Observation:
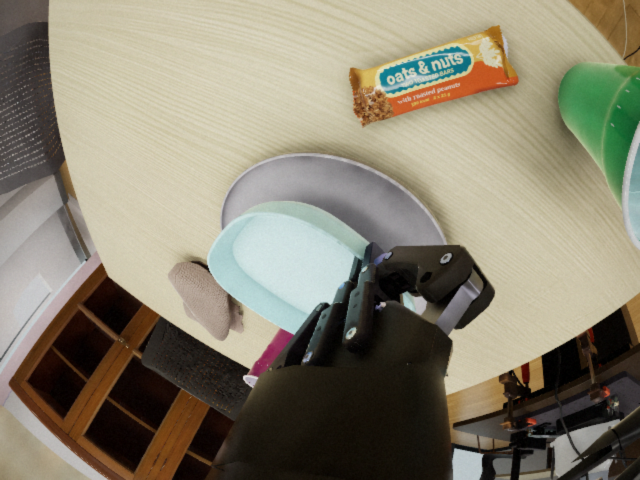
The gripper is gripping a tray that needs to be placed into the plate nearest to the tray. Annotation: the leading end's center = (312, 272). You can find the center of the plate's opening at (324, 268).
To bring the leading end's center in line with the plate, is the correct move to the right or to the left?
right
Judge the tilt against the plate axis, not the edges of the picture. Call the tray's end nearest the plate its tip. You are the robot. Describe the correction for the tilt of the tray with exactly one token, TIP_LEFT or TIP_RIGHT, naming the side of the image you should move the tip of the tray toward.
TIP_RIGHT
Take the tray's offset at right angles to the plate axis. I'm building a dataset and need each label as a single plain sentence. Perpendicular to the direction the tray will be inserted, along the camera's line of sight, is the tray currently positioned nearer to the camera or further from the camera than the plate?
It is positioned nearer to the camera.
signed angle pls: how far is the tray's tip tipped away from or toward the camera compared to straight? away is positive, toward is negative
-6°
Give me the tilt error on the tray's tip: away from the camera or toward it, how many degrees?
Toward the camera, 6°
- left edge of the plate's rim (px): (221, 219)
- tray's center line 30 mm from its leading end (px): (301, 297)
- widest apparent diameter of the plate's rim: 237 px
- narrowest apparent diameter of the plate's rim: 163 px
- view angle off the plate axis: 50°
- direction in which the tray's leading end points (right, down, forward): [0.32, -0.71, 0.62]
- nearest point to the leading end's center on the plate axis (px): (316, 286)
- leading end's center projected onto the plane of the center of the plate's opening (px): (321, 254)
